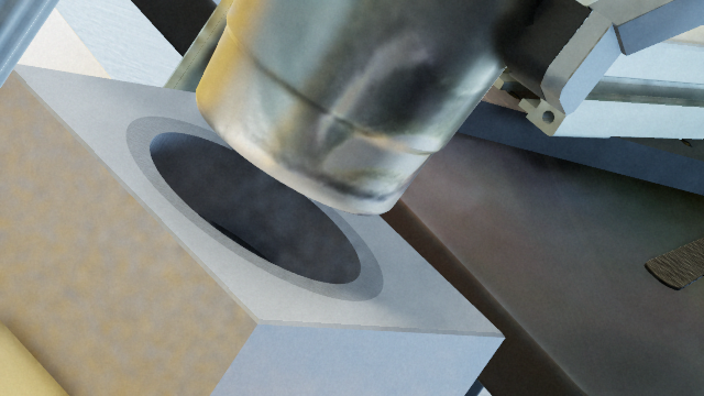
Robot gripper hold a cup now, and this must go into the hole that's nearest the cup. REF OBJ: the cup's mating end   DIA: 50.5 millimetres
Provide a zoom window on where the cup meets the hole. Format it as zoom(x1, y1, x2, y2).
zoom(90, 0, 480, 390)
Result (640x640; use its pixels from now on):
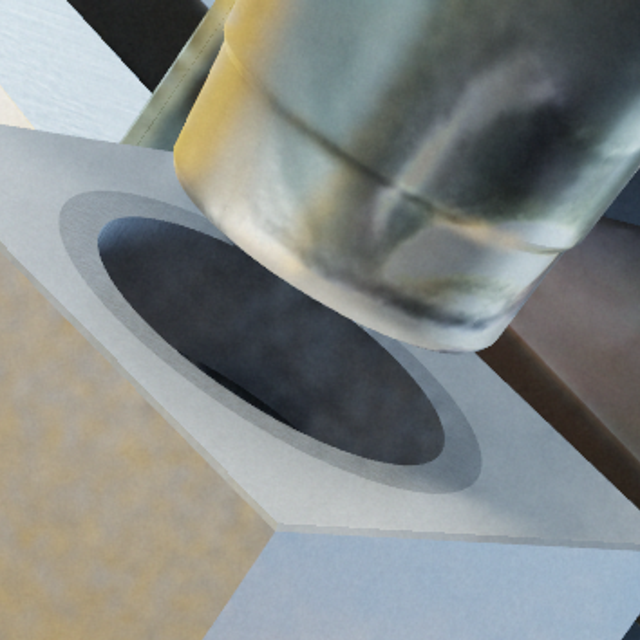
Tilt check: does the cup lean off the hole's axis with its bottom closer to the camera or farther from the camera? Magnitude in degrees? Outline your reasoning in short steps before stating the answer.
If it were straight, the cup would be seen about 73° from end-on
It's seen about 75° from end-on
Its upper end leans 75 - 73 = 2° farther from the camera, so its bottom points closer to the camera
Final answer: 2° closer
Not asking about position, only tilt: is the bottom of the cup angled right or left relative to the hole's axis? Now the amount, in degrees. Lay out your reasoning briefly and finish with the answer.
Bottom at [328, 253]
30 mm back along its center line: [449, 57]
If it were straight, that would be at [455, 63]
The difference has a component of 7.6 px left
At about 7.97 px/mm, that's 7.6 / 7.97 = 1.0 mm
Its upper end leans asin(1.0 / 30) = 2° that way, so its bottom points right
Final answer: 2° right
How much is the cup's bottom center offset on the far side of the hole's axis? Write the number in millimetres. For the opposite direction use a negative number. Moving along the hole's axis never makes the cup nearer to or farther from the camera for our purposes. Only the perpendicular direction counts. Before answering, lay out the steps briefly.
Bottom at [328, 253], hole at [272, 339]
Gap along the axis ≈ 13.6 mm
Pushed straight in, it lands at [273, 337]
Its miss has a component of 1.2 px farther from the camera
Scale that way ≈ 2.47 px/mm
Offset = 1.2 / 2.47 = 0.5 mm
Final answer: 0.5
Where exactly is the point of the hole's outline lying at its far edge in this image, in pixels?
[307, 287]
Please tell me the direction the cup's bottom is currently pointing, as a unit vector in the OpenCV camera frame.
[-0.51, 0.82, 0.26]
